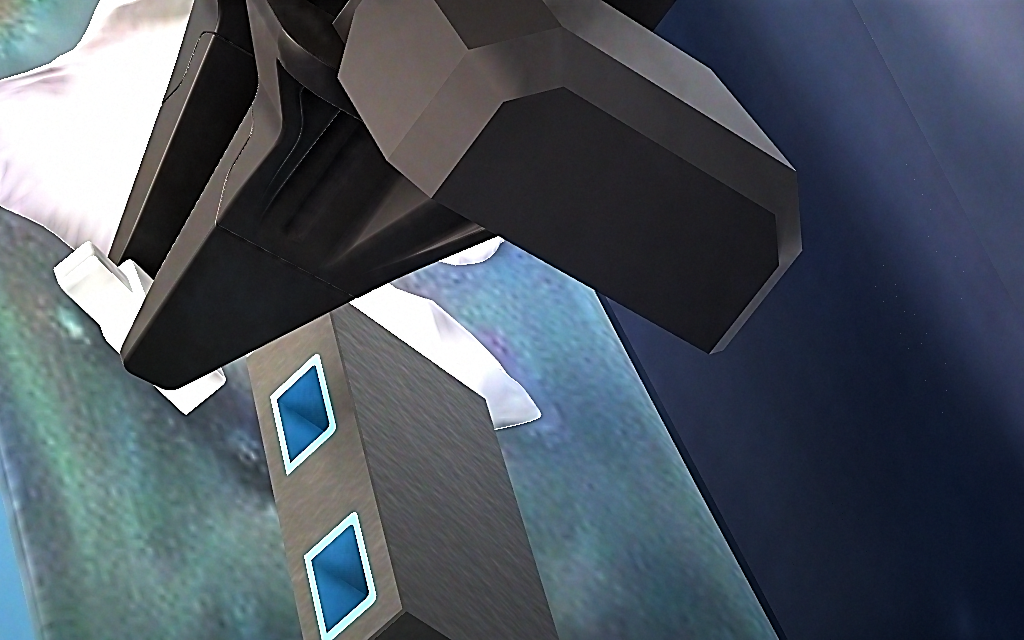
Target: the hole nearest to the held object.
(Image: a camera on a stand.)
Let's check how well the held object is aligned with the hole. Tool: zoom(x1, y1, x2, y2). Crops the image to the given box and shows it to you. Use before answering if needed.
zoom(0, 130, 490, 620)
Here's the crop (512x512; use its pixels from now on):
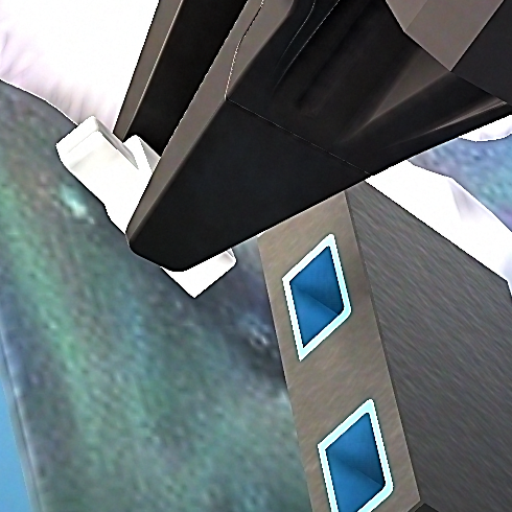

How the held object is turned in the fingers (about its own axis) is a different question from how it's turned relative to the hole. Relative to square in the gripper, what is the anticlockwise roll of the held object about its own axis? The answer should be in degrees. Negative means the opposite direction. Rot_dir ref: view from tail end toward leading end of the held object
-1

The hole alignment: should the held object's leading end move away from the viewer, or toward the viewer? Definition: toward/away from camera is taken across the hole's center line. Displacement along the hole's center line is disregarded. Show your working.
Leading end at (207, 255), hole at (316, 295)
Gap along the axis ≈ 22.2 mm
Pushed straight in, it lands at (306, 321)
Its miss has a component of 6.2 px toward the viewer
Scale that way ≈ 3.02 px/mm
Offset = 6.2 / 3.02 = 2.1 mm
=> away

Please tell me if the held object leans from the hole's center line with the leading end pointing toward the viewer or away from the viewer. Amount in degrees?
away, 4°

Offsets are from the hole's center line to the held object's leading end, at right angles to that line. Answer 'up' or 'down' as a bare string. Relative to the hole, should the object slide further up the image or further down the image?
up

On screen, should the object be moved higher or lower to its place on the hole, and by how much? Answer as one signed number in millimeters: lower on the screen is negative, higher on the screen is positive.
+4.4 mm

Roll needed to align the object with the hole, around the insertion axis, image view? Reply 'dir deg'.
cw 7

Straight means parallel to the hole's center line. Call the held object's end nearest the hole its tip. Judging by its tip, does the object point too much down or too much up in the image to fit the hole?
down

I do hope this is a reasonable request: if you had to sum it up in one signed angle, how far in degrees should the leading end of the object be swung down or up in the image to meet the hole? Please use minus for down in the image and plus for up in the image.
+8°
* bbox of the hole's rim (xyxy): [288, 243, 345, 348]
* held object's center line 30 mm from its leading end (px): (88, 141)
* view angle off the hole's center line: 60°
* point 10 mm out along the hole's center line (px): (272, 265)
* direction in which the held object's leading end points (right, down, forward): [0.56, 0.60, 0.57]
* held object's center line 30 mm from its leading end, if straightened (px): (65, 161)
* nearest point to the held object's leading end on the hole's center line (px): (218, 229)
